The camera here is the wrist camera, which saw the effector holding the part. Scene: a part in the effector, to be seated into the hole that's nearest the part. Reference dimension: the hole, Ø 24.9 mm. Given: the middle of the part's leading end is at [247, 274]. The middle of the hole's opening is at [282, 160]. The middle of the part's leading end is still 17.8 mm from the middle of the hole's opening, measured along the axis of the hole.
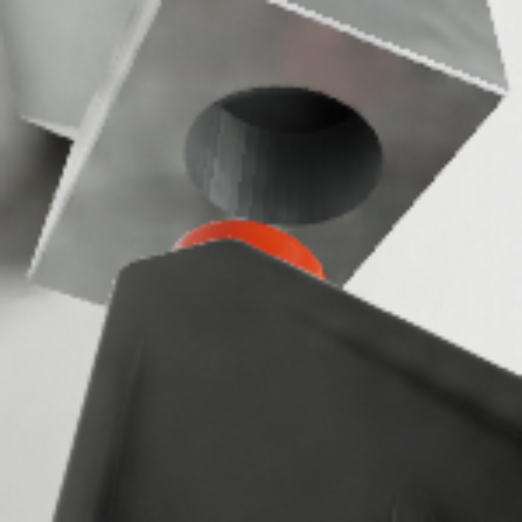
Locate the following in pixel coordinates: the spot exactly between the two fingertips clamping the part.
[214, 319]

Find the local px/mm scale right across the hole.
8.0

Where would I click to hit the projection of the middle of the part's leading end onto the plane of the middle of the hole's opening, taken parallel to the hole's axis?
[260, 151]

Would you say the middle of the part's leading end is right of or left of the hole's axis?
left

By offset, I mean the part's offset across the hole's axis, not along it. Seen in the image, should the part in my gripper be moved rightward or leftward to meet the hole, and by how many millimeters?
Rightward, 2.9 mm

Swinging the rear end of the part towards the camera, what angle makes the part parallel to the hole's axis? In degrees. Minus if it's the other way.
-3.4

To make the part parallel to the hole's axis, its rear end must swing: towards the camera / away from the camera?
away
